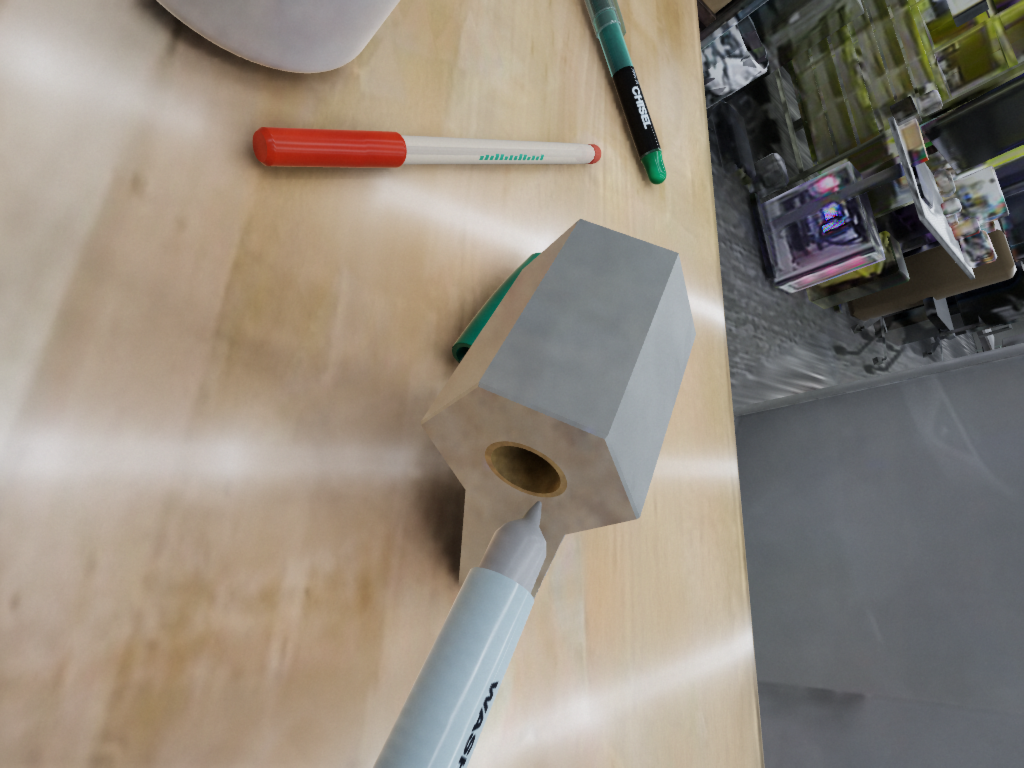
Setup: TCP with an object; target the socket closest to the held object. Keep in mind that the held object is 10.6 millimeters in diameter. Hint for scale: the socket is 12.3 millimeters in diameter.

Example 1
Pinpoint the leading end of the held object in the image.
(539, 502)
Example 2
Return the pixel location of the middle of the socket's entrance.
(525, 470)
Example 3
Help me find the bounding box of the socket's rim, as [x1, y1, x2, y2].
[490, 446, 560, 493]
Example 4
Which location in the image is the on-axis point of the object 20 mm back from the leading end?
(485, 620)
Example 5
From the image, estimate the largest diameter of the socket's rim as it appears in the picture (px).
75 px
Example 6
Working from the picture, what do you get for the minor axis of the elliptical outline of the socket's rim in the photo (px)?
37 px
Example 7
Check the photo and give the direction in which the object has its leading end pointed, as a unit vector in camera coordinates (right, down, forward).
[0.41, -0.71, 0.57]
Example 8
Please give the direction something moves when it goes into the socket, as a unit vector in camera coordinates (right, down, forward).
[0.40, -0.70, 0.60]
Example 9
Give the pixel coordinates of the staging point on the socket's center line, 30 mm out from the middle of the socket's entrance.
(438, 650)
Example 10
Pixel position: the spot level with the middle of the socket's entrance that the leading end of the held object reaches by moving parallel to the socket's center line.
(546, 487)
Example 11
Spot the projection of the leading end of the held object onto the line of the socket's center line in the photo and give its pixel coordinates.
(517, 485)
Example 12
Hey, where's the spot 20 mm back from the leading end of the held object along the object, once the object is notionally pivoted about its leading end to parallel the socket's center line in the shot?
(487, 619)
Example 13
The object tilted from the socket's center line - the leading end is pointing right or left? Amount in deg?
Right, 0.4 degrees
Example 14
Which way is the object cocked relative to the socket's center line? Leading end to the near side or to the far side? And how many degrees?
Near side, 2.0 degrees
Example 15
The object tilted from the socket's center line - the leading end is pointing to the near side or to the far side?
Near side
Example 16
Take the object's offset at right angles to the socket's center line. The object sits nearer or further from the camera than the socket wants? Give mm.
Further, 2.1 mm.
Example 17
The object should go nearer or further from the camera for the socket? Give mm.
Nearer, 2.1 mm.
